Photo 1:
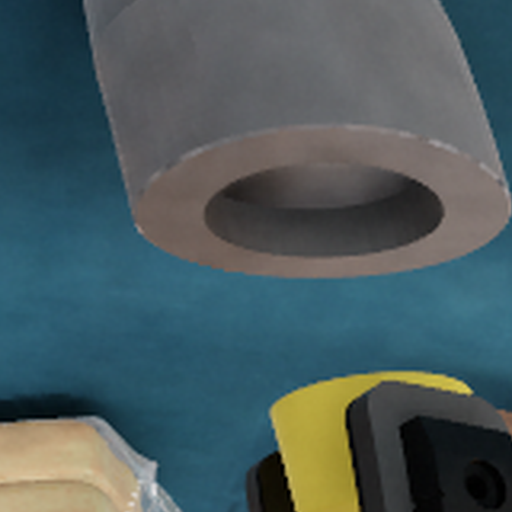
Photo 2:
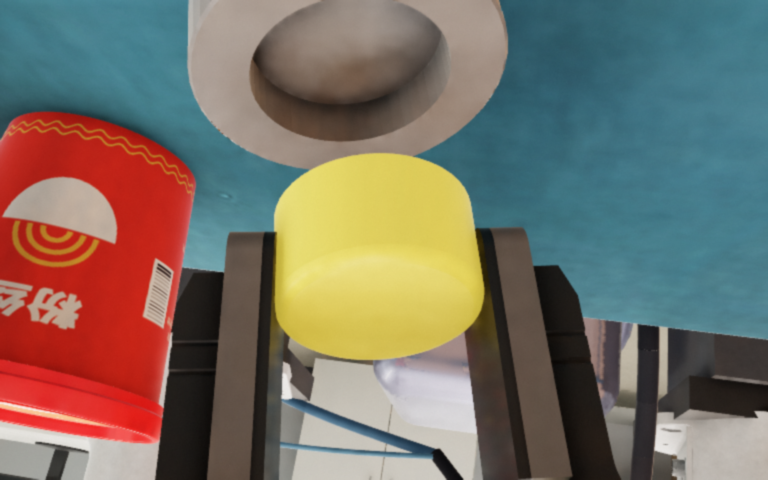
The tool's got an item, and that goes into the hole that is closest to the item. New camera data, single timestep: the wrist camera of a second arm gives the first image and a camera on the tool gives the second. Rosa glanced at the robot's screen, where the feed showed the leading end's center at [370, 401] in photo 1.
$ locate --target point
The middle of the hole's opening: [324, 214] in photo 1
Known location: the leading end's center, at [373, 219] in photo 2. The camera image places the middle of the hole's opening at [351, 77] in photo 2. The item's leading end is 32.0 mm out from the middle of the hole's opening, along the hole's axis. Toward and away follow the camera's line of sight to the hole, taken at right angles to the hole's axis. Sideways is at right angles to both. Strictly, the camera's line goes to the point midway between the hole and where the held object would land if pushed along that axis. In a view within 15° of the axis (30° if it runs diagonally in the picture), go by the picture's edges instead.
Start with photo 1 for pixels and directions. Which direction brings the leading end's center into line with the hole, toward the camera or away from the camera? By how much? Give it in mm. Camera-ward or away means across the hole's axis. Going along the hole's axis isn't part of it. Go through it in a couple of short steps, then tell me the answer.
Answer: Photo 1: leading end at [370, 401], hole at [324, 214]
Photo 2: leading end at [373, 219], hole at [351, 77]
Let g be the gap along the axis, d the offset away from photo 1's camera, and s the offset to the right in photo 1
s ≈ 1.3 mm
In photo 1 it looks 29.3 mm out along the axis: 0.9 g + 0.43 d = 29.3
In photo 2 it looks 0.3 mm across the axis (right is positive): 0.91 d - 0.41 s = 0.3
Solving: g = 32.1 mm, d = 0.9 mm
Answer: Toward, 0.9 mm

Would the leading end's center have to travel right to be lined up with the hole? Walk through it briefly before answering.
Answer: Leading end at [370, 401], hole at [324, 214]
Gap along the axis ≈ 32.0 mm
Pushed straight in, it lands at [332, 216]
Its miss has a component of 8.2 px right
Scale that way ≈ 6.51 px/mm
Offset = 8.2 / 6.51 = 1.3 mm
Answer: No

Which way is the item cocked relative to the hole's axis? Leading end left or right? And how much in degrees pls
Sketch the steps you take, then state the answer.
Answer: Leading end at [370, 401]
10 mm back along its center line: [386, 463]
If it were straight, that would be at [379, 464]
The difference has a component of 6.9 px right
At about 6.62 px/mm, that's 6.9 / 6.62 = 1.0 mm
Its rear end leans asin(1.0 / 10) = 6° that way, so its leading end points left
Answer: Left, 6°

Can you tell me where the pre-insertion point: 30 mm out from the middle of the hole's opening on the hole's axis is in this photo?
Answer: [359, 387]

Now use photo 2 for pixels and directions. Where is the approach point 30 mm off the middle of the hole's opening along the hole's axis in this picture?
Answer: [370, 214]

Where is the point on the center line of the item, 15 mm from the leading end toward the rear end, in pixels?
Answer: [379, 300]

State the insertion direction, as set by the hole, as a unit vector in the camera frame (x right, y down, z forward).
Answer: [-0.13, -0.85, 0.51]

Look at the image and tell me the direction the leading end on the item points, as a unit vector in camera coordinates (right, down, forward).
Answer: [-0.07, -0.81, 0.59]

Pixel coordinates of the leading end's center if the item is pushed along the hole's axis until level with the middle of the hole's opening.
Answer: [352, 71]
